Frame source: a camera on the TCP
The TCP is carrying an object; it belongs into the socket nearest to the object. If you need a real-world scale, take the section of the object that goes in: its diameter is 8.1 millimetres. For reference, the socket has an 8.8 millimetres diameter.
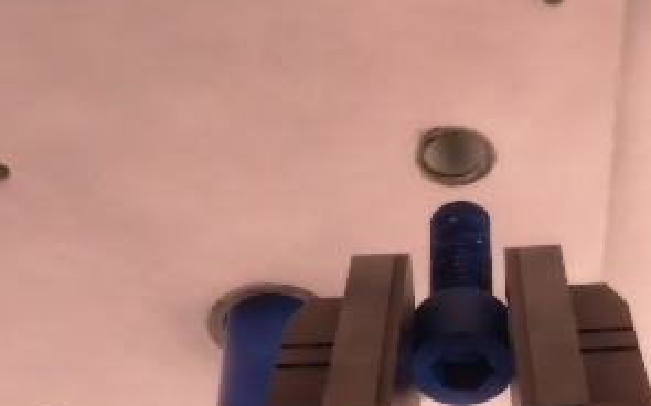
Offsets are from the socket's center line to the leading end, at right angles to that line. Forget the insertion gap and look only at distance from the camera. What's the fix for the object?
Move it away from the camera.
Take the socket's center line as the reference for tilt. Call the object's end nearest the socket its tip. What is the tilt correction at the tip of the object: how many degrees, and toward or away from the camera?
7° toward the camera
